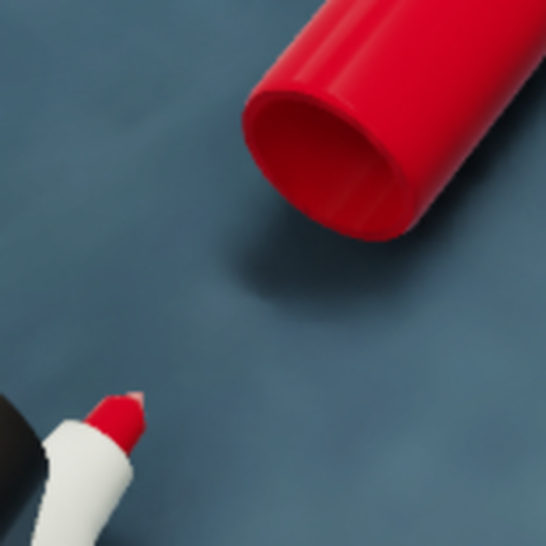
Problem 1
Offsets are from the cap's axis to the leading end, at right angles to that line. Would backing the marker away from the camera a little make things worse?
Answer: No
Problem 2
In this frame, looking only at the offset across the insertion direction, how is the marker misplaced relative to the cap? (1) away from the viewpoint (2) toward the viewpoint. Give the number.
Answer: 2
